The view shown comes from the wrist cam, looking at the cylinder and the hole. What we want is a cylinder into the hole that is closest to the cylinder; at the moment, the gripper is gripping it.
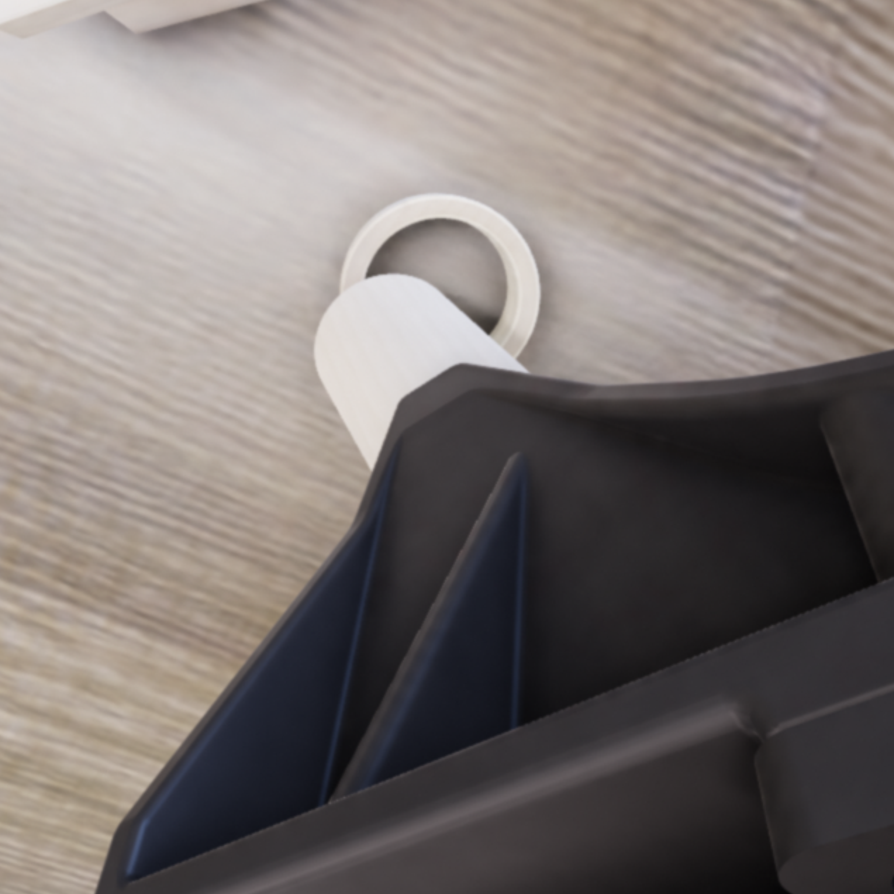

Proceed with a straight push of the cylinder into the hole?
Not yet. Tilt the cylinder's rear end 13° left and 9° up in the image, pivoting on its leading end. Shift the cylinder 11.5 mm right and 8.8 mm up in the image. Then guide it straight in.
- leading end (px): [388, 346]
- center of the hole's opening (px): [441, 296]
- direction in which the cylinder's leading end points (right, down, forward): [-0.33, -0.35, 0.88]
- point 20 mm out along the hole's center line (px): [451, 309]
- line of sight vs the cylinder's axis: 24°
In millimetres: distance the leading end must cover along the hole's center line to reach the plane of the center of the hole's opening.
Unclear when looking along the axis: probably 1 to 22 mm. A look from the side would settle it.
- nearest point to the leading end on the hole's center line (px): [445, 302]
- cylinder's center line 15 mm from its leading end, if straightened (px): [391, 360]
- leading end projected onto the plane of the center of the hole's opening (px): [387, 338]
